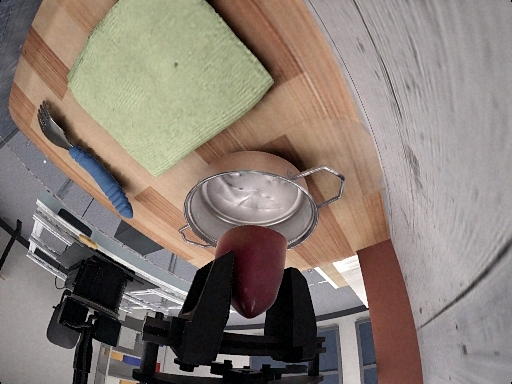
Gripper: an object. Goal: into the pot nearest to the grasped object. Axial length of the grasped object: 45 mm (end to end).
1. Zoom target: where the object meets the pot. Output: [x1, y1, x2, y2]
[100, 40, 410, 350]
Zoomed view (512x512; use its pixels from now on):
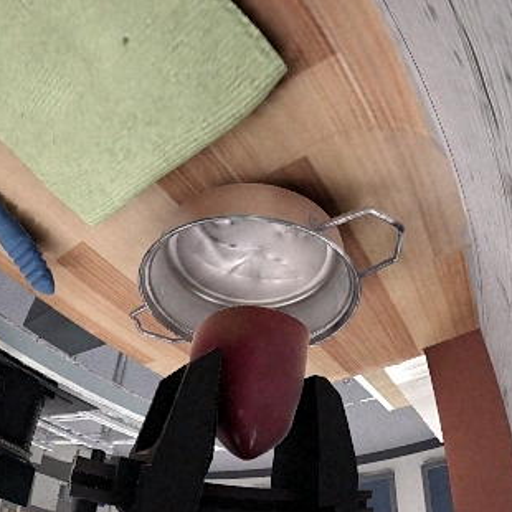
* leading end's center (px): (251, 338)
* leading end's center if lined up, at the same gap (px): (244, 358)
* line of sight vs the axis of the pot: 54°

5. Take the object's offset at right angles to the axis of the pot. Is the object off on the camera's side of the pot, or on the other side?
the camera's side

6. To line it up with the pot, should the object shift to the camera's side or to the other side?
the other side
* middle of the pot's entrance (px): (247, 303)
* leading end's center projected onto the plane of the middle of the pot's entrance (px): (253, 279)
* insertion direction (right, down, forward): [0.03, -0.71, 0.70]
